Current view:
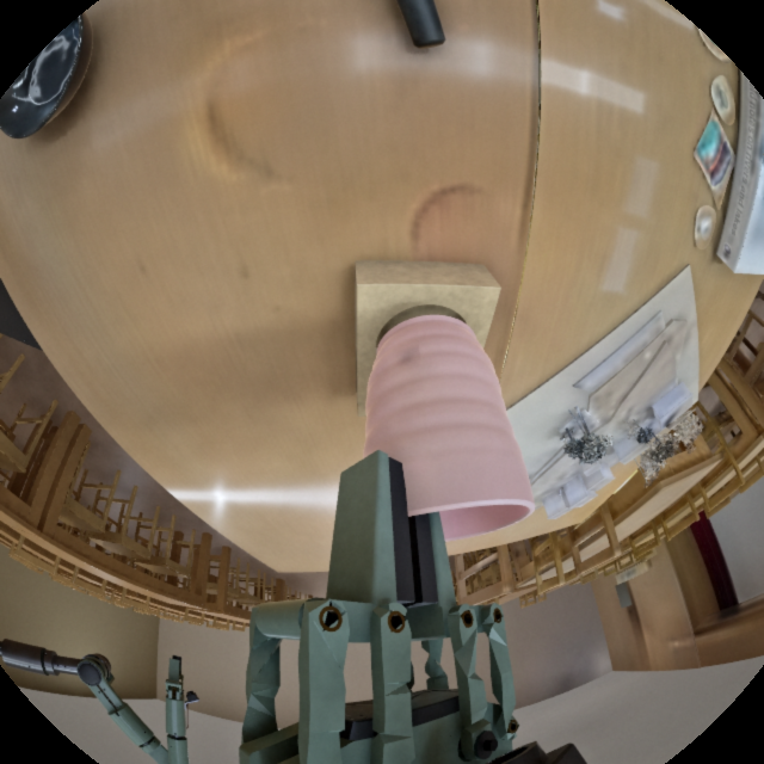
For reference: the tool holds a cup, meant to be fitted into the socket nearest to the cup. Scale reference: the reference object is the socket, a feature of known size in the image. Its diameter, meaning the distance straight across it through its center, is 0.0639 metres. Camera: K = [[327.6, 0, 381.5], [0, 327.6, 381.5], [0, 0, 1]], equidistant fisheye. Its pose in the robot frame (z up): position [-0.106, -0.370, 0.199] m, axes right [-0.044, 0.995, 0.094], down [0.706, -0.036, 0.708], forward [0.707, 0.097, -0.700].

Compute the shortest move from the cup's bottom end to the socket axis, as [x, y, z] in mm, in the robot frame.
[13.1, 3.8, 0.0]
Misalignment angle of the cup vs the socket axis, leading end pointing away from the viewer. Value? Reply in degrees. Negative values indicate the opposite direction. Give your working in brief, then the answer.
If it were straight, the cup would be seen about 42° from end-on
It's seen about 49° from end-on
Its tail end leans 49 - 42 = 7° away from the viewer, so its leading end points toward the viewer
Final answer: -7
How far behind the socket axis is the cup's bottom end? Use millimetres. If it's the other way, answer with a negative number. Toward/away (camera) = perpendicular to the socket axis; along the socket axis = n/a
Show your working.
Leading end at (427,350), socket at (423,345)
Gap along the axis ≈ 21.1 mm
Pushed straight in, it lands at (420,329)
Its miss has a component of 16.1 px toward the viewer
Scale that way ≈ 1.19 px/mm
Offset = 16.1 / 1.19 = 13.5 mm
Final answer: -13.5
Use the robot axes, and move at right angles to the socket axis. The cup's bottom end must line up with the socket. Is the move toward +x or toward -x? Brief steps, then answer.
Move to the right ≈ -1.0 mm, along [-0.35, 0.94, 0.00]
Move away from the viewer ≈ 13.6 mm, along [0.94, 0.35, 0.00]
x: -1.0 × -0.35 + 13.6 × 0.94 = 13.1 mm
Final answer: +x
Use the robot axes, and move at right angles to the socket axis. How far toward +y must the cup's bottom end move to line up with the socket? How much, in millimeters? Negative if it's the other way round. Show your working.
Move to the right ≈ -1.0 mm, along [-0.35, 0.94, 0.00]
Move away from the viewer ≈ 13.6 mm, along [0.94, 0.35, 0.00]
y: -1.0 × 0.94 + 13.6 × 0.35 = 3.8 mm
Final answer: 3.8
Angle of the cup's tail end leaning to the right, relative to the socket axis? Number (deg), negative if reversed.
-5
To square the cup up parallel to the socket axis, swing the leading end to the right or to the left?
Left
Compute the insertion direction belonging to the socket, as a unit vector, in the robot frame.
[0.00, 0.00, -1.00]
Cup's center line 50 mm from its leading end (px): (440,425)
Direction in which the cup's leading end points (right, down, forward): [-0.05, -0.80, 0.60]
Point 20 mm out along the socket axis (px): (429,365)
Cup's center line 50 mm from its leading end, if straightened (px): (446,417)
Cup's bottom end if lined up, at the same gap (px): (430,367)
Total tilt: 8 degrees
